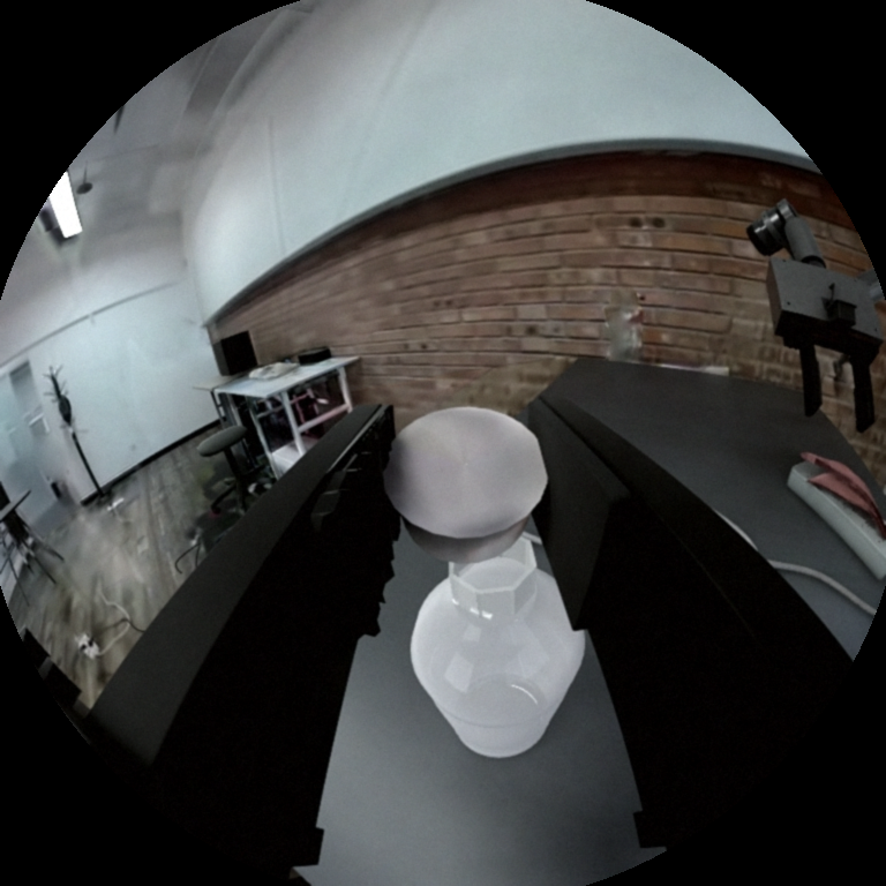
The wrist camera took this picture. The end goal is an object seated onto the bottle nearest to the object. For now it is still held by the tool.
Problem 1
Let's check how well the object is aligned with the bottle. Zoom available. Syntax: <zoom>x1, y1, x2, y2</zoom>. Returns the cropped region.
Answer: <zoom>370, 400, 620, 650</zoom>
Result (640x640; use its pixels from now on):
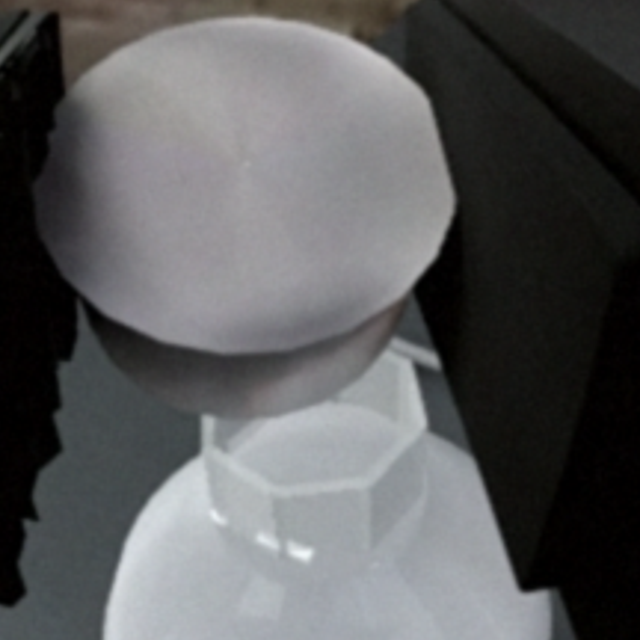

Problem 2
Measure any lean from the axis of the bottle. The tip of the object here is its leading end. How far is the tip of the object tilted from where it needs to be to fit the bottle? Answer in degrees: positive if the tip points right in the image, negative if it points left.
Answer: -5°

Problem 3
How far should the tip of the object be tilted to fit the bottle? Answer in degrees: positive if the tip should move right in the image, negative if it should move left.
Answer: +5°

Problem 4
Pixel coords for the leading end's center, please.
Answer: (244, 267)

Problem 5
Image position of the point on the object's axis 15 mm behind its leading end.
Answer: (243, 169)

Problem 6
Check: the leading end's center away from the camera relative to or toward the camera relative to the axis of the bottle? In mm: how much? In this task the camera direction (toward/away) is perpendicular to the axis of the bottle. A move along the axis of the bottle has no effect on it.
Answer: toward, 0.3 mm

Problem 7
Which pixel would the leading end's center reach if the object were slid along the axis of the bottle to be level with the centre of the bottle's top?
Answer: (265, 412)

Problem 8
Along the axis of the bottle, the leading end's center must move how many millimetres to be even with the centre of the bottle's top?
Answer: 21.2 mm

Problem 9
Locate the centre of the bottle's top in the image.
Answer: (311, 405)

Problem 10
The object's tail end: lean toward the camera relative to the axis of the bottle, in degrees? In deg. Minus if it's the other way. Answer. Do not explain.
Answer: 20

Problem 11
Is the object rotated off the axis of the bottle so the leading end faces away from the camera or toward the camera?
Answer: away

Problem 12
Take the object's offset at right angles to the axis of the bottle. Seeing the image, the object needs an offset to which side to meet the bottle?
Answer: The right

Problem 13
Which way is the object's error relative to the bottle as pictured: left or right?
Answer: Left

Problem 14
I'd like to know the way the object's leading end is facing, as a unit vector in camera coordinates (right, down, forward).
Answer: [0.06, 0.68, 0.73]
